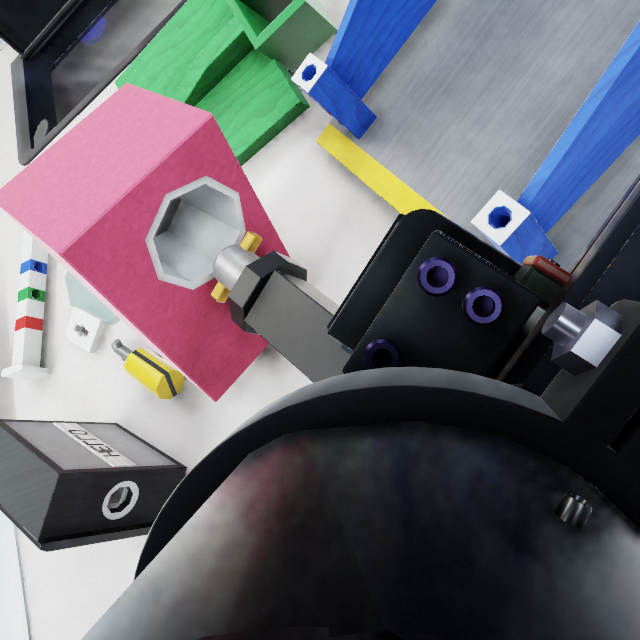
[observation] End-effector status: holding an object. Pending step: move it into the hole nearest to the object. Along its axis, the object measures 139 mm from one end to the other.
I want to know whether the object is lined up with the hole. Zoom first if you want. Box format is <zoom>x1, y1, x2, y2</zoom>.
<zoom>130, 190, 470, 530</zoom>
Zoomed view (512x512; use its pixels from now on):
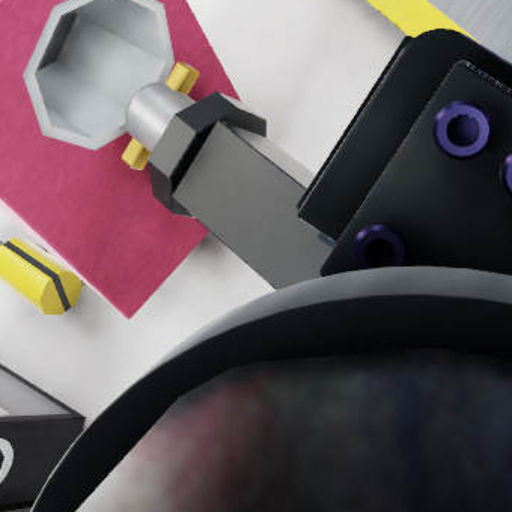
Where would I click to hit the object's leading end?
(148, 107)
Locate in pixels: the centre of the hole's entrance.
(104, 68)
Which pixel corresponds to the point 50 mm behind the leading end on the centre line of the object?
(289, 222)
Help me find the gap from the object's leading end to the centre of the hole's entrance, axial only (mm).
1.8 mm
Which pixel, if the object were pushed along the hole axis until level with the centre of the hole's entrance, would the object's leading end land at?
(144, 104)
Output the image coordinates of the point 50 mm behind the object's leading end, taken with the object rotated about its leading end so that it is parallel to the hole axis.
(295, 194)
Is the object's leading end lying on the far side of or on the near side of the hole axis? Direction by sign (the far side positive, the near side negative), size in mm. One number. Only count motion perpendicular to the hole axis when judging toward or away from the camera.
+16.3
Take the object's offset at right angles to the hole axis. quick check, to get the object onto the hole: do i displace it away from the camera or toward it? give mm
toward the camera, 16.3 mm
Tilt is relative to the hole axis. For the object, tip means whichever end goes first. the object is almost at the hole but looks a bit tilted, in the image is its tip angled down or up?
its tip is angled up.
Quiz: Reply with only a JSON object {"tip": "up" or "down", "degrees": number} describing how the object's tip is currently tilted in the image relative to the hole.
{"tip": "up", "degrees": 6.7}
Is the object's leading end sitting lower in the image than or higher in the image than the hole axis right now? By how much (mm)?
Lower, 2.7 mm
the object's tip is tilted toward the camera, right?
yes
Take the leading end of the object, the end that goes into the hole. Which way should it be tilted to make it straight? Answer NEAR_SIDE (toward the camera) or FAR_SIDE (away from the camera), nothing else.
FAR_SIDE
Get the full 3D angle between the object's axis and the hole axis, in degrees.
8.2°
